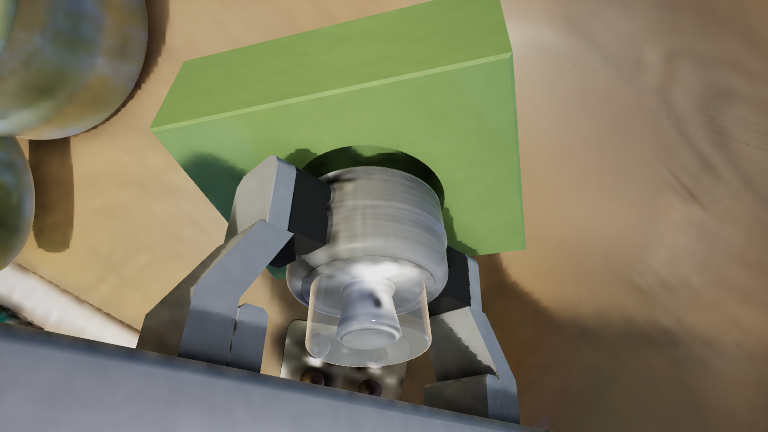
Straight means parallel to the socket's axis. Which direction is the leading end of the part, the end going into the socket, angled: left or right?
left
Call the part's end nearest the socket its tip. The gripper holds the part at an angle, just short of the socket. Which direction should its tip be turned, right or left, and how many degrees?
Right, 5 degrees
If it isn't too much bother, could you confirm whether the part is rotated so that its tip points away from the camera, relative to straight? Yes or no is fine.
No
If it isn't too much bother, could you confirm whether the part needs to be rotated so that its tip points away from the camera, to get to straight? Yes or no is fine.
Yes
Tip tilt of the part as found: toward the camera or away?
As found, the tip is tilted 3° toward the camera.
